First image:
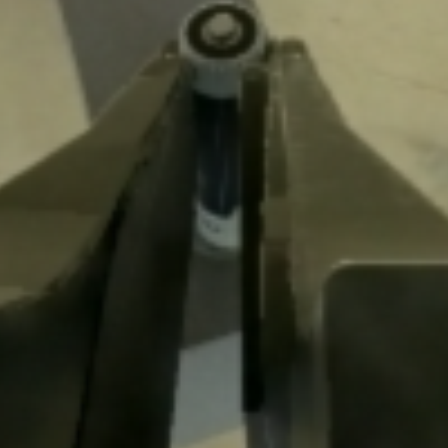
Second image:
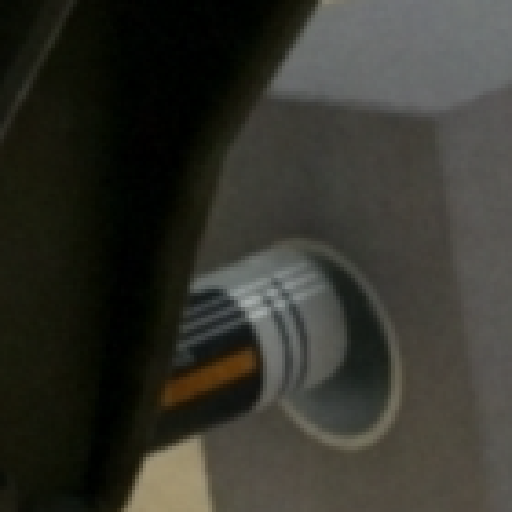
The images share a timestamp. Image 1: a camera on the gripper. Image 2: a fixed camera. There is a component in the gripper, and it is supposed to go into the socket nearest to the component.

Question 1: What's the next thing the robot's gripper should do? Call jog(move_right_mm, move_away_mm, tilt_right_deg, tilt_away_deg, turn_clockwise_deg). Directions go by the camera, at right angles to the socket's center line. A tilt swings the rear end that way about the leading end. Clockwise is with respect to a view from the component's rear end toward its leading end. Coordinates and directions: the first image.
jog(-0.8, 2.8, 0, 0, 0)
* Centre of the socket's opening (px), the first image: (227, 207)
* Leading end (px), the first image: (233, 218)
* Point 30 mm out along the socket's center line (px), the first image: (217, 83)
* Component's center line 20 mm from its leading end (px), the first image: (228, 139)
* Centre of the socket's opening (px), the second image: (323, 344)
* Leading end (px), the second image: (302, 312)
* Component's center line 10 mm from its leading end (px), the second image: (202, 355)
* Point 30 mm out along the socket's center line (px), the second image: (16, 477)
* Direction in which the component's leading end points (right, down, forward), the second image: [0.69, -0.32, 0.64]
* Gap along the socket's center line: 1.4 mm
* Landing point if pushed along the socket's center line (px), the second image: (316, 306)
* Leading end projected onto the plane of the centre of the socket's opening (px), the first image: (233, 223)
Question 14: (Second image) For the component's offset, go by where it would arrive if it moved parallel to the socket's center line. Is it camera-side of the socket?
Yes.
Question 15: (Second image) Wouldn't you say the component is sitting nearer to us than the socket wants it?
Yes
